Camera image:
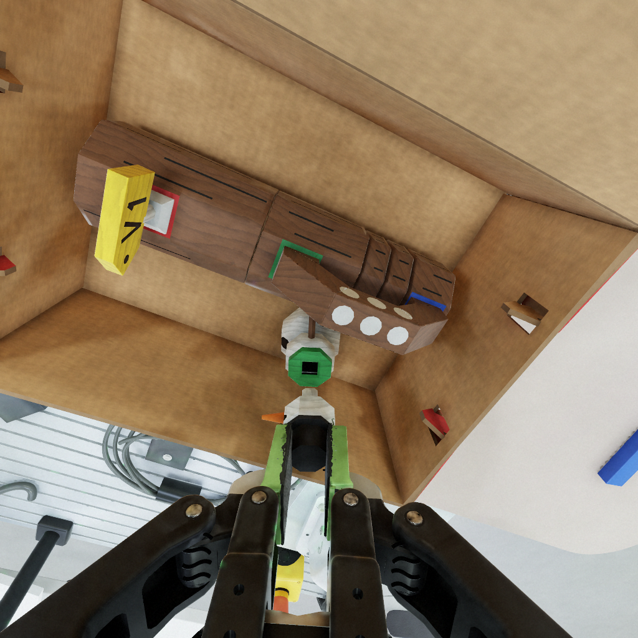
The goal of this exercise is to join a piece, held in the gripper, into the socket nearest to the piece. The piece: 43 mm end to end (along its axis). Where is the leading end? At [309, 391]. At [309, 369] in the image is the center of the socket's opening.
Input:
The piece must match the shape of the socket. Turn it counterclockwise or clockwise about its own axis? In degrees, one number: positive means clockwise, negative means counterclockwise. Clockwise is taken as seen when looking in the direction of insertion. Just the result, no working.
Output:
1
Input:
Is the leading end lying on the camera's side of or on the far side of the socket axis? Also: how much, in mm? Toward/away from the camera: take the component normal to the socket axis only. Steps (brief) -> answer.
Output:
Leading end at [309, 391], socket at [309, 369]
Gap along the axis ≈ 16.8 mm
Pushed straight in, it lands at [310, 373]
Its miss has a component of 3.5 px away from the camera
Scale that way ≈ 1.41 px/mm
Offset = 3.5 / 1.41 = 2.5 mm
Answer: Far side, 2.5 mm
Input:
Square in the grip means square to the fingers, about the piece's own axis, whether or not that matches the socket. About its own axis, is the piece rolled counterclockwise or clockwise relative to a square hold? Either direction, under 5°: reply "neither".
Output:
neither
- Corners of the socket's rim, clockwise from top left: [301, 361], [319, 362], [318, 377], [300, 376]
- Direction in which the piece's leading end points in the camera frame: [-0.01, -0.49, 0.87]
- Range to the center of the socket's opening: 20.1 cm
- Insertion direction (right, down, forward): [-0.01, -0.46, 0.89]
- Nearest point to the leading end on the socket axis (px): [309, 388]
